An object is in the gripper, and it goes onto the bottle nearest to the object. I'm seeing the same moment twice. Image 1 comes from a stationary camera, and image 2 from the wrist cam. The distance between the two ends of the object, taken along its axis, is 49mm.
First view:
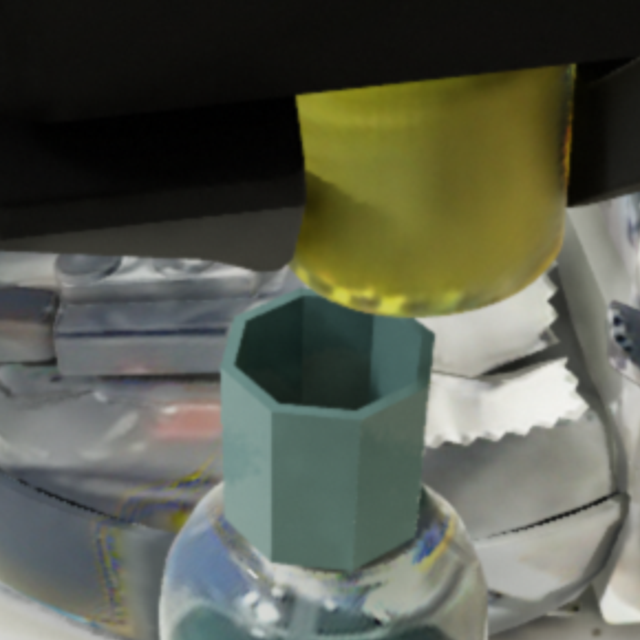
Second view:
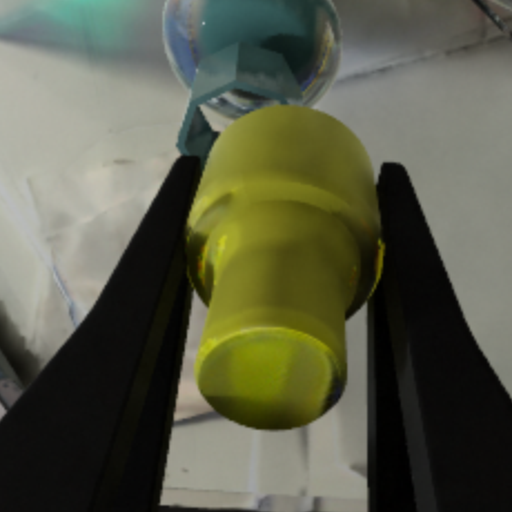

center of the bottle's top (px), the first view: [329, 350]
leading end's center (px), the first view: [418, 238]
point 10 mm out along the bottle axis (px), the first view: [331, 272]
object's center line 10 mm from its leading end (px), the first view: [417, 150]
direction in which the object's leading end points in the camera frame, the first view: [0.11, 0.74, 0.66]
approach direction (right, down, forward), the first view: [0.04, 0.74, 0.68]
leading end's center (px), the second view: [289, 182]
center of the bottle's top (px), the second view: [241, 140]
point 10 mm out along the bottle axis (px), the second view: [239, 166]
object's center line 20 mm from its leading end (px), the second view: [283, 246]
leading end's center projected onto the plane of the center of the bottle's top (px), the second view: [287, 146]
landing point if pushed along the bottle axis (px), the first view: [409, 348]
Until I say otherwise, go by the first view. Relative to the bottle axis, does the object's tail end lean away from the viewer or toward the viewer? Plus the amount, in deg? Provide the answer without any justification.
0°
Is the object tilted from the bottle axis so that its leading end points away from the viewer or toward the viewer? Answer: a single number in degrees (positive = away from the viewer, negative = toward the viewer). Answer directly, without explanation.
0
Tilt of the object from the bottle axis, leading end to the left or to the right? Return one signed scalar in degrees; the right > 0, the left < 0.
4
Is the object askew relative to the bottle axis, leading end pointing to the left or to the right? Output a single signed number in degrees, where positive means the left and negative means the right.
-4
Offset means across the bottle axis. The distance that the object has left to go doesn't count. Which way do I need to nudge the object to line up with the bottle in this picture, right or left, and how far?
Left, 9 mm
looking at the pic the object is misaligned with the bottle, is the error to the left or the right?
to the right
